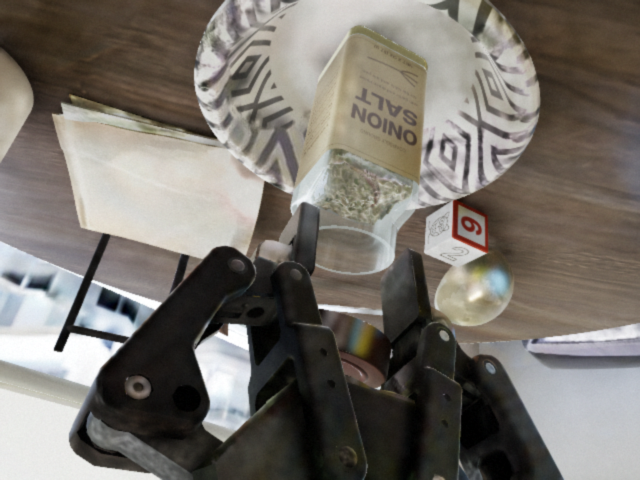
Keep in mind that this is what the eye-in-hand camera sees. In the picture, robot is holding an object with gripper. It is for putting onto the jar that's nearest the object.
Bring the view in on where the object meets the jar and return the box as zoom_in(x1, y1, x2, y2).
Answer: zoom_in(210, 190, 450, 430)
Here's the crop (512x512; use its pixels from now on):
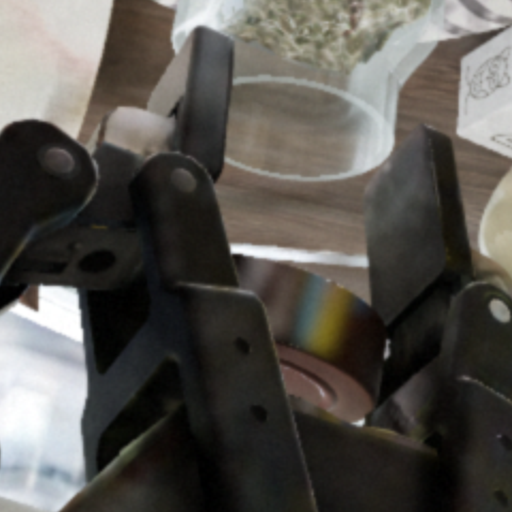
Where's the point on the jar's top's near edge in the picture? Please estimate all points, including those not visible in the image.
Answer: [295, 77]
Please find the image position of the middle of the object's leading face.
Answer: [257, 310]
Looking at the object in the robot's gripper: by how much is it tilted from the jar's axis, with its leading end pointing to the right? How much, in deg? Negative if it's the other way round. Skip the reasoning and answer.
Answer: 5
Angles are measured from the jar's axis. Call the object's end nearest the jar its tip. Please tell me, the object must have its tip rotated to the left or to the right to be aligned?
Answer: To the left.
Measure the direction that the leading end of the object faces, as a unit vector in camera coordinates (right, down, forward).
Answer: [0.23, -0.82, 0.52]
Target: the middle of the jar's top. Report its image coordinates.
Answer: [287, 132]
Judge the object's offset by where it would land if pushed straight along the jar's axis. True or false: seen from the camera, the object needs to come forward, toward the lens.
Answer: True
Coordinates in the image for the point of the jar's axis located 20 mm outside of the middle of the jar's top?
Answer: [272, 233]
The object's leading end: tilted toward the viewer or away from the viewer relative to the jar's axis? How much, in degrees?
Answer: 2° away
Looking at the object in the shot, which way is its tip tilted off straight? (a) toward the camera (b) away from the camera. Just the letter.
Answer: b
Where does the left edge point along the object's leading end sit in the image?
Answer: [132, 280]
